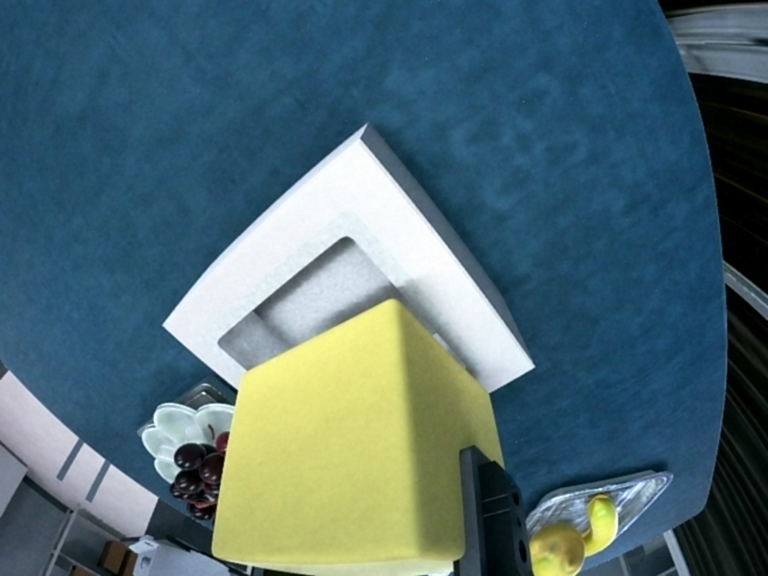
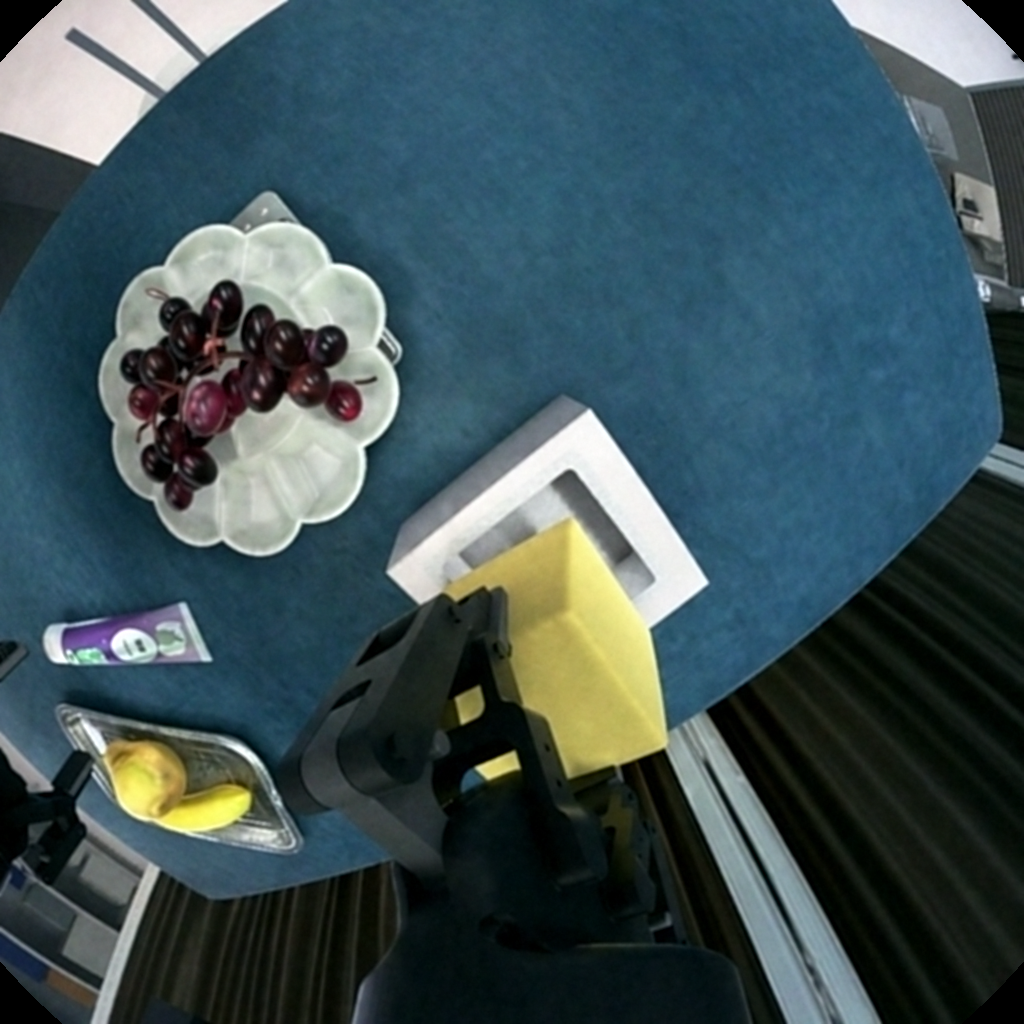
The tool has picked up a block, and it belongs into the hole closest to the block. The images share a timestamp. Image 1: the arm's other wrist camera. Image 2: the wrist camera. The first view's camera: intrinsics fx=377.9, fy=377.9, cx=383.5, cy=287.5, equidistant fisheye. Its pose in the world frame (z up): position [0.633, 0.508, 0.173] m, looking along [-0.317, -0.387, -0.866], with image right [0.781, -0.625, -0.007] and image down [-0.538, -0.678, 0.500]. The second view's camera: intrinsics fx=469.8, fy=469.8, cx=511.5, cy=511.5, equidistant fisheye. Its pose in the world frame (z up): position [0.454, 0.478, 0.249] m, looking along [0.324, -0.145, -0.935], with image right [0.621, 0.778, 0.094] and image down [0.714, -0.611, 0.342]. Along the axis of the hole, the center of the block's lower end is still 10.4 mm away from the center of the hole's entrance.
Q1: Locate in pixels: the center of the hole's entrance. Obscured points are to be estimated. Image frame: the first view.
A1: (338, 358)
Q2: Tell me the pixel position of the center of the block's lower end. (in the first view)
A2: (369, 384)
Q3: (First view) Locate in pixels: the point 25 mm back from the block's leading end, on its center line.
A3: (369, 445)
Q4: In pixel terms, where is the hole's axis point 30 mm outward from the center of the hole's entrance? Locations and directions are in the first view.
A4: (329, 415)
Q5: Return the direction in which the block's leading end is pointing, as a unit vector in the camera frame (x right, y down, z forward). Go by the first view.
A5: [-0.03, -0.69, 0.73]
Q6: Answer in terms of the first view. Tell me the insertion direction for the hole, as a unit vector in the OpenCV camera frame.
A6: [0.01, -0.50, 0.87]
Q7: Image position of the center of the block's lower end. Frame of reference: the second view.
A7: (547, 611)
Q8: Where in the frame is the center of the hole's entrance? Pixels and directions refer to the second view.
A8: (553, 575)
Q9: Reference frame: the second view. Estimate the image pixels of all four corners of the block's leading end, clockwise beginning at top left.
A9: (441, 586), (571, 512), (650, 631), (526, 687)
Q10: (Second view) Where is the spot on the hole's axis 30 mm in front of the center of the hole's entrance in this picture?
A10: (566, 609)
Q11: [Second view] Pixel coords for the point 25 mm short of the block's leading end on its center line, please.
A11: (542, 644)
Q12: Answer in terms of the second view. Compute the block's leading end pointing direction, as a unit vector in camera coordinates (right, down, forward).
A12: [0.14, -0.37, 0.92]
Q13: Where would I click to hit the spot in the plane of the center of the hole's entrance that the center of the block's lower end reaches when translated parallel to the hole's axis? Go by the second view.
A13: (543, 599)
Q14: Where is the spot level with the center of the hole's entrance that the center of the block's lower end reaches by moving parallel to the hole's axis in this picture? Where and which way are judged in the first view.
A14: (370, 366)
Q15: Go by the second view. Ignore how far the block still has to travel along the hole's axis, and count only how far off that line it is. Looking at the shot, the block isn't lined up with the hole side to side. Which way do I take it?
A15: Right
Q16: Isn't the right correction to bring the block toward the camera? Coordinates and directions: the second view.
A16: Yes
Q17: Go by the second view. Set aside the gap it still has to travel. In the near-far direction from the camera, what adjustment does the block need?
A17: Move it nearer the camera.
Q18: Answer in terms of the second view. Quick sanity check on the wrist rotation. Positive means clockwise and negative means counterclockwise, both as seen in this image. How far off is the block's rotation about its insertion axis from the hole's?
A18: 4°
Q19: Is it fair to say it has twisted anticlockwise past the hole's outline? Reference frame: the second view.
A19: No
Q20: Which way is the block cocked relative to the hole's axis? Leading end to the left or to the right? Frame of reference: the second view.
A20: Right
